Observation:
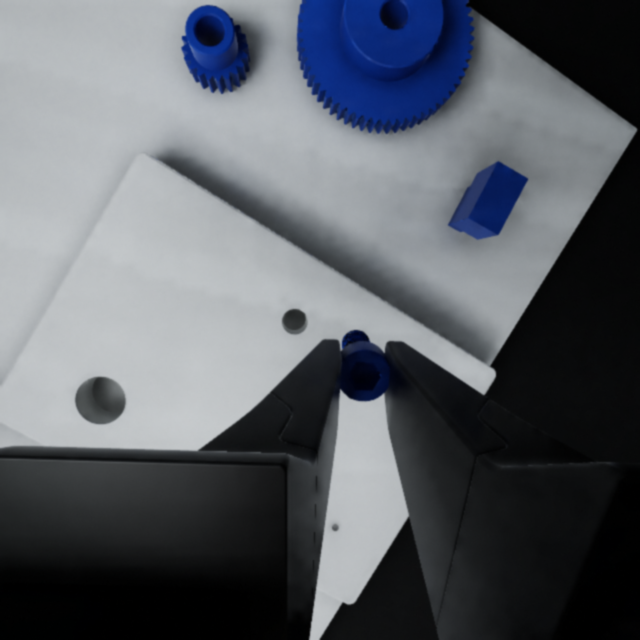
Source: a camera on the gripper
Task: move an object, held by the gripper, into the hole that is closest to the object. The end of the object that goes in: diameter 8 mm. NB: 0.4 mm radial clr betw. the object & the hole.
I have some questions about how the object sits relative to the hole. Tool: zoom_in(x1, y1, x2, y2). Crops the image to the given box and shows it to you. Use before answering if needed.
zoom_in(250, 250, 420, 420)
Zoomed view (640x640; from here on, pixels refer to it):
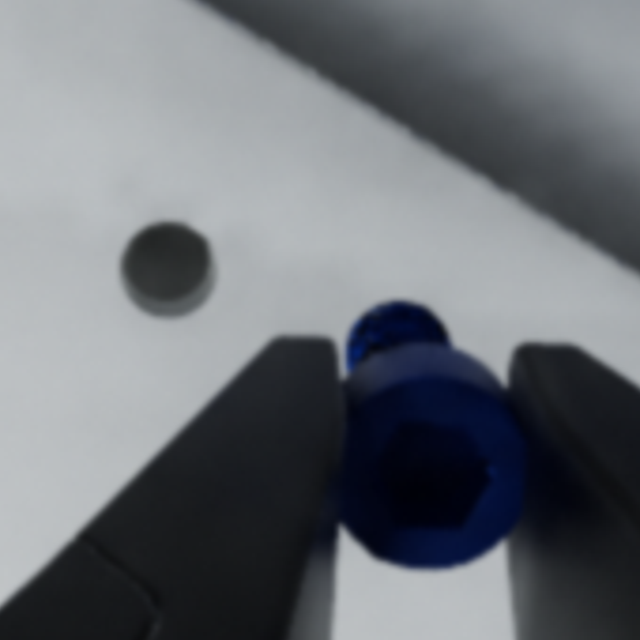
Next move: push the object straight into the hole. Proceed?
Not yet. Tilt the object's rear end 5° right and 8° up in the image, pivoting on its leading end. Move the object 17 mm left and 4 mm up in the image. Then slide it straight in.
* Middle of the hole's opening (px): (169, 269)
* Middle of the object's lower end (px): (397, 349)
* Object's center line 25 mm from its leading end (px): (426, 458)
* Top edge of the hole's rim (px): (169, 221)
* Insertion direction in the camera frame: [-0.08, -0.08, 0.99]
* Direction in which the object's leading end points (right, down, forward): [0.01, -0.22, 0.98]
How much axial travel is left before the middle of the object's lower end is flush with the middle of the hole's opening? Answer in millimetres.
Can't tell exactly when looking along the axis: roughly 20 to 37 mm. A side view would settle it.
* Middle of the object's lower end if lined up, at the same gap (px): (179, 305)
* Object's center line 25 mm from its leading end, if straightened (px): (461, 403)
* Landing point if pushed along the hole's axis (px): (344, 305)
